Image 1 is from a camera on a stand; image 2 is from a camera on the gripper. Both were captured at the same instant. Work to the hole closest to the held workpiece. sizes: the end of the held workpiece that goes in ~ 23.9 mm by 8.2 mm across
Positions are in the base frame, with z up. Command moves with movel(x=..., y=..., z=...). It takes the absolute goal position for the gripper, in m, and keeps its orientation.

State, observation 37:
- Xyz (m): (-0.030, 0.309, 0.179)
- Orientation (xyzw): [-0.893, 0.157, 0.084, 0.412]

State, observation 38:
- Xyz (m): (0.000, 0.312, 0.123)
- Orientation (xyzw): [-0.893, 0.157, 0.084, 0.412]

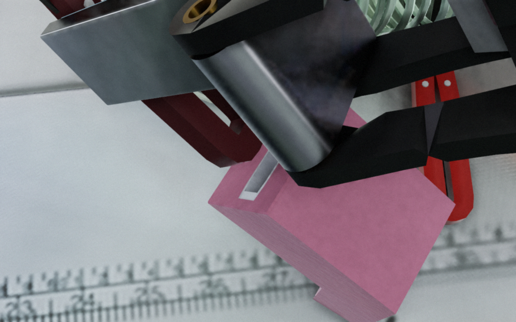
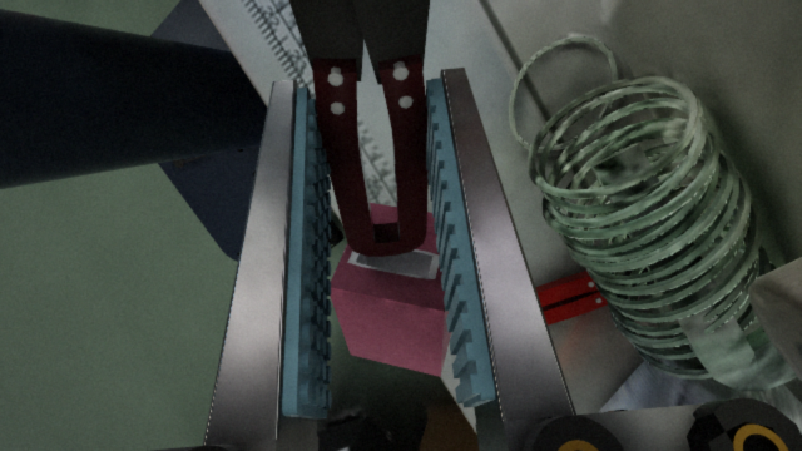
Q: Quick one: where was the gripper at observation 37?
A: (-0.030, 0.309, 0.179)

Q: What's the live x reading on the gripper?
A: 0.000
